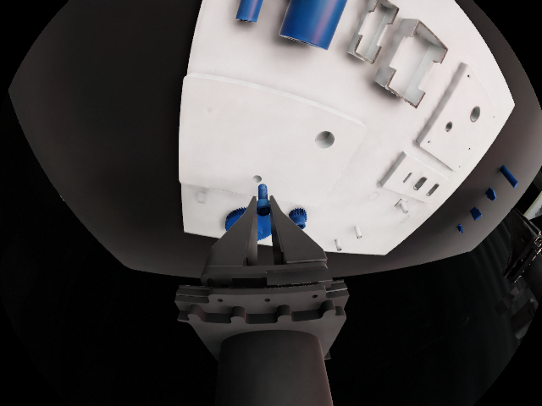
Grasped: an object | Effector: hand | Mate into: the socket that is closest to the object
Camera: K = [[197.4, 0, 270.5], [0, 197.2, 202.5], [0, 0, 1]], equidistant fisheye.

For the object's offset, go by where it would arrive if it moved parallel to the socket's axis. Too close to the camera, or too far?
Too close.

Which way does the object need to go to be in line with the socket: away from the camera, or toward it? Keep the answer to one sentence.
It needs to go away from the camera.

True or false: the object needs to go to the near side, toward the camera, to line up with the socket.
False

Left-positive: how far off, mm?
-5.4 mm

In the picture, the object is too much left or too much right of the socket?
Too much right

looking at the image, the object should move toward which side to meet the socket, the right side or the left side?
the left side
